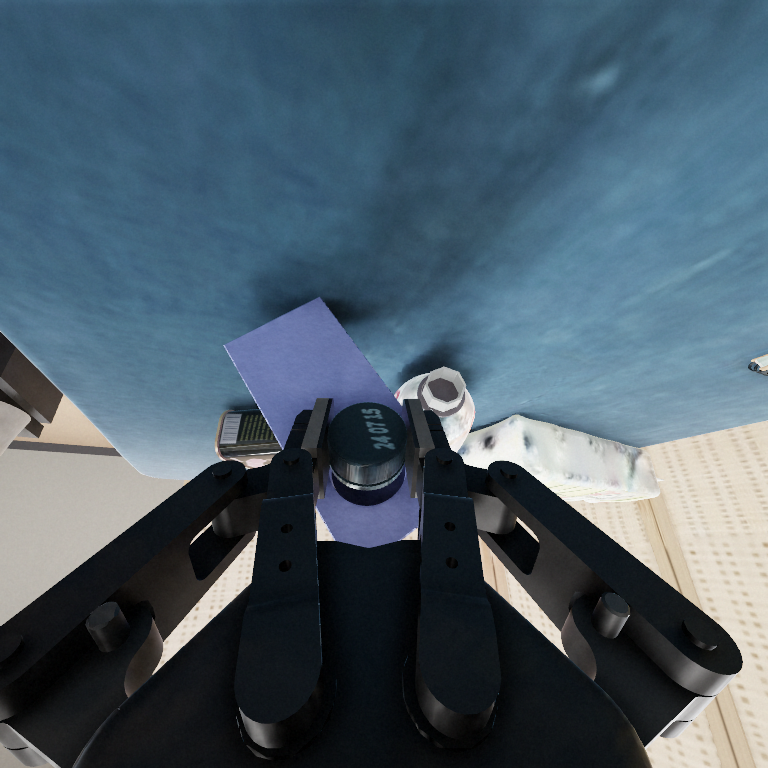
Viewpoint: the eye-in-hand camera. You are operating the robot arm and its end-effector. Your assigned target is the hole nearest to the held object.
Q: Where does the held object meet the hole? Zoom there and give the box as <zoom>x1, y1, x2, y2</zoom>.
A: <zoom>300, 380, 450, 530</zoom>
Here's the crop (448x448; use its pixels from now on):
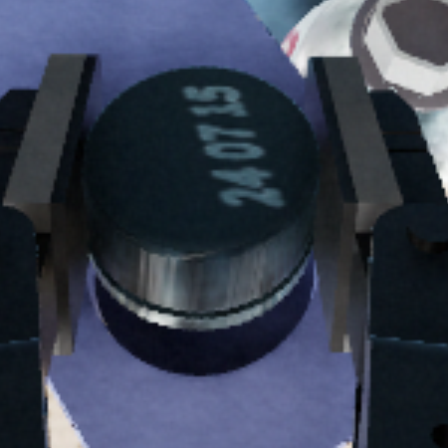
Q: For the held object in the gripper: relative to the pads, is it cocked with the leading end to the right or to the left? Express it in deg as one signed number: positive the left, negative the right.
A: 1
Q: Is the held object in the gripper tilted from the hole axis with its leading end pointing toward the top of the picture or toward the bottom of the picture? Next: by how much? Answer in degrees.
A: Down, 20°
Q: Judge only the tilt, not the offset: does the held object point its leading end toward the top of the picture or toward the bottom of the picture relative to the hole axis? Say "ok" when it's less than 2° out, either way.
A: Down
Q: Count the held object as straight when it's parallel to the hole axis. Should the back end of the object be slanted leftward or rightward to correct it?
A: It should be slanted leftward.
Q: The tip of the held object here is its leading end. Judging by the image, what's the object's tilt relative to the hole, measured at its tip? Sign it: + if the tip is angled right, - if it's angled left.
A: -2°
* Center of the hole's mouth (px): [203, 253]
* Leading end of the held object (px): [201, 226]
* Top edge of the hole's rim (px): [205, 139]
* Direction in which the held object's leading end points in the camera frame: [-0.06, 0.70, 0.71]
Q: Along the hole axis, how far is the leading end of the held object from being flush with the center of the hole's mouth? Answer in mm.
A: Can't tell exactly when looking along the axis: about 0 to 16 mm. A side view would settle it.
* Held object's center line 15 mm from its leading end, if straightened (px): [198, 199]
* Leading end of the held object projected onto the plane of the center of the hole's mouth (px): [202, 241]
